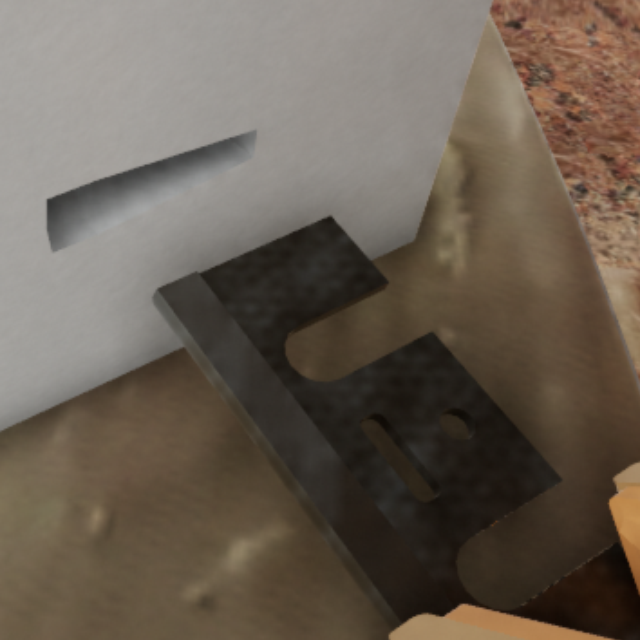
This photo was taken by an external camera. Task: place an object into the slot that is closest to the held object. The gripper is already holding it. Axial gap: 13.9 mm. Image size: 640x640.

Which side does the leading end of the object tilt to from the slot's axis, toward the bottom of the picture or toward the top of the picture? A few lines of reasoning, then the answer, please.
Leading end at [243, 257]
30 mm back along its center line: [413, 469]
If it were straight, that would be at [436, 432]
The difference has a component of 44.2 px toward the bottom of the picture
At about 10.71 px/mm, that's 44.2 / 10.71 = 4.1 mm
Its tail end leans asin(4.1 / 30) = 8° that way, so its leading end points toward the top of the picture
So: up
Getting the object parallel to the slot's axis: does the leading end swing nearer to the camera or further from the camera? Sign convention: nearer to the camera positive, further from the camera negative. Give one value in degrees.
-11
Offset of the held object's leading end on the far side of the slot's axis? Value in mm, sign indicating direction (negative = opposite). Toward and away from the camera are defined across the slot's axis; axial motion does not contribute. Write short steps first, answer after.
Leading end at [243, 257], slot at [155, 185]
Gap along the axis ≈ 13.9 mm
Pushed straight in, it lands at [175, 195]
Its miss has a component of 22.3 px further from the camera
Scale that way ≈ 5.62 px/mm
Offset = 22.3 / 5.62 = 4.0 mm
So: 4.0
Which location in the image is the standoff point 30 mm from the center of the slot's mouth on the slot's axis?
[318, 335]
